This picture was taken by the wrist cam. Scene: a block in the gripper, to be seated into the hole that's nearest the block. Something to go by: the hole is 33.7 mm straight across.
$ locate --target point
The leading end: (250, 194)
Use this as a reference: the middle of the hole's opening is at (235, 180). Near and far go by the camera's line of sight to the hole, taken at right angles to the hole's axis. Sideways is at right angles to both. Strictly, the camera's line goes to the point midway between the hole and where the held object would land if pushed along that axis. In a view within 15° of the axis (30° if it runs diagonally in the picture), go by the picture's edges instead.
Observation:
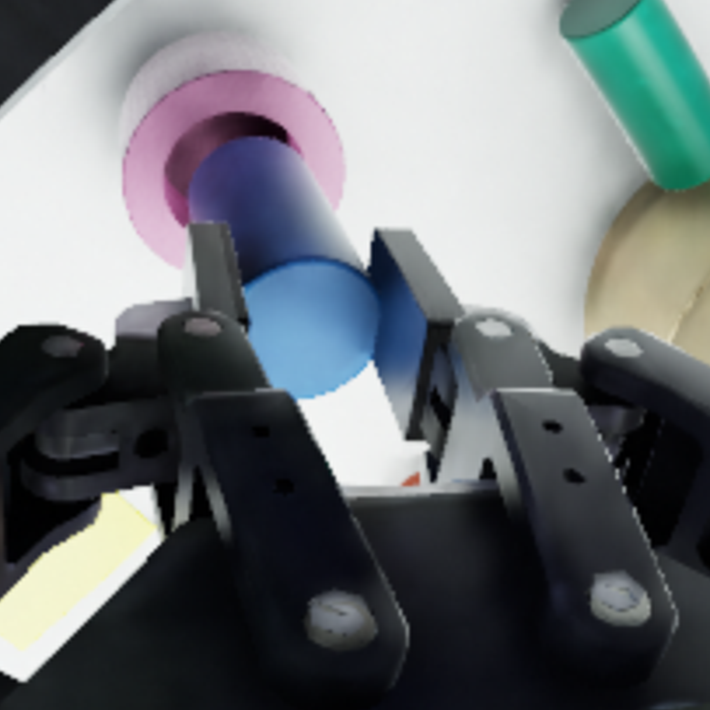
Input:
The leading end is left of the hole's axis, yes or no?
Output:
no
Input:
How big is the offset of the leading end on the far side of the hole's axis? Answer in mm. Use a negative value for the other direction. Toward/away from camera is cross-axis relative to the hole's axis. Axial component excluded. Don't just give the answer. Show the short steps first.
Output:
Leading end at (250, 194), hole at (235, 180)
Gap along the axis ≈ 3.1 mm
Pushed straight in, it lands at (249, 189)
Its miss has a component of 13.2 px away from the camera
Scale that way ≈ 3.98 px/mm
Offset = 13.2 / 3.98 = 3.3 mm
Answer: 3.3
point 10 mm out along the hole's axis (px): (240, 196)
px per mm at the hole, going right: 4.3
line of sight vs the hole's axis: 22°
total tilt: 1°
